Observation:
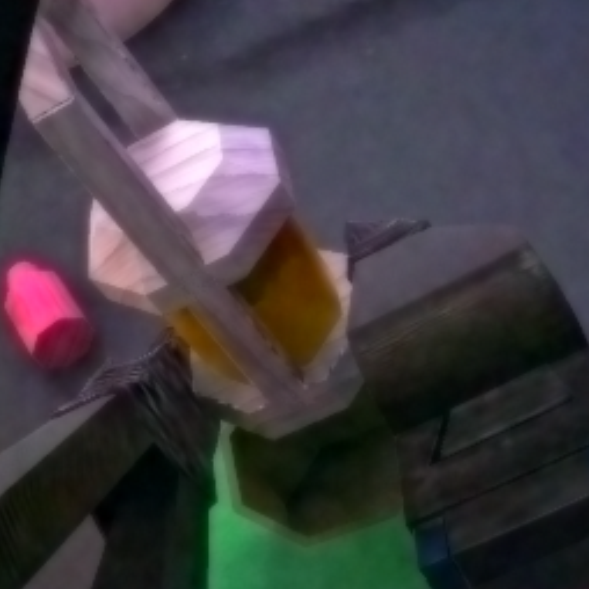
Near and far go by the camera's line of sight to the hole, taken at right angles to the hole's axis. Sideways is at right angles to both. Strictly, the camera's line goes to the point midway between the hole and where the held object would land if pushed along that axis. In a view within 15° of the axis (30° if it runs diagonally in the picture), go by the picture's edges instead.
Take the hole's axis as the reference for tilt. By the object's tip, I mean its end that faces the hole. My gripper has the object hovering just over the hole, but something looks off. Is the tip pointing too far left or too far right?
Too far right.

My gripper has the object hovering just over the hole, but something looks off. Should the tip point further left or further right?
Further left.

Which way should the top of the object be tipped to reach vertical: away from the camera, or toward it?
toward

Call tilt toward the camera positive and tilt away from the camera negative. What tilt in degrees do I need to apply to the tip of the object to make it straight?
-10.2°

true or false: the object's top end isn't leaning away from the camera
false

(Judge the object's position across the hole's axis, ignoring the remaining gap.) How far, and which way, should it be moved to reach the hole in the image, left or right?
3.6 mm left

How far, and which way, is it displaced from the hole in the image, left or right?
3.6 mm right

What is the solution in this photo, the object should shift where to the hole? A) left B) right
A

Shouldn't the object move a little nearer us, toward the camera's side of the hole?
No

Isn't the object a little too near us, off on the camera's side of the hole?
Yes

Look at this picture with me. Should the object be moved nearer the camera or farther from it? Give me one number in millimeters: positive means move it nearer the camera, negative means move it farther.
-2.9 mm
